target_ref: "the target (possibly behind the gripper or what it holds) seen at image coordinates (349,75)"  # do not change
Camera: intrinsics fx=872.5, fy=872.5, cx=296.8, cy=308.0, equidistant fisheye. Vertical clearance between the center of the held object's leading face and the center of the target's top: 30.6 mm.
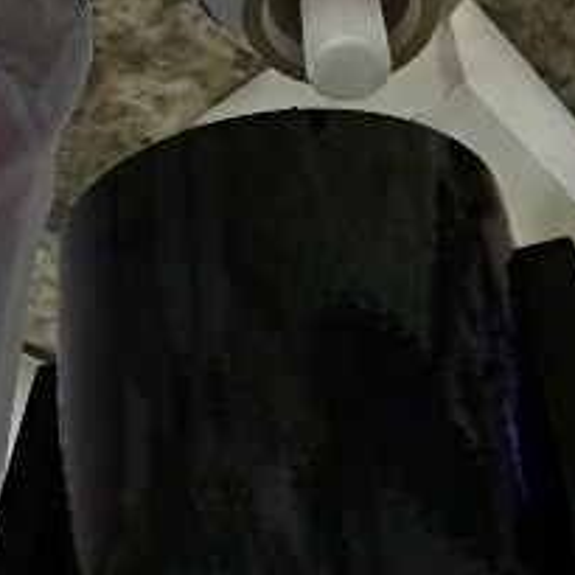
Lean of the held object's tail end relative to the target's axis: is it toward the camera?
No
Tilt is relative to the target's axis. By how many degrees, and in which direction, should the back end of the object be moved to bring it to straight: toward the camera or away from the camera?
6°, toward the camera
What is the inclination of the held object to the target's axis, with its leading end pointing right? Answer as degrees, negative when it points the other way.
-5
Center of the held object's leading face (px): (283, 253)
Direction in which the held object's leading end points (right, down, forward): [-0.12, -0.88, 0.45]
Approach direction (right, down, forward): [-0.04, -0.84, 0.55]
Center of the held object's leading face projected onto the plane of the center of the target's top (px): (277, 77)
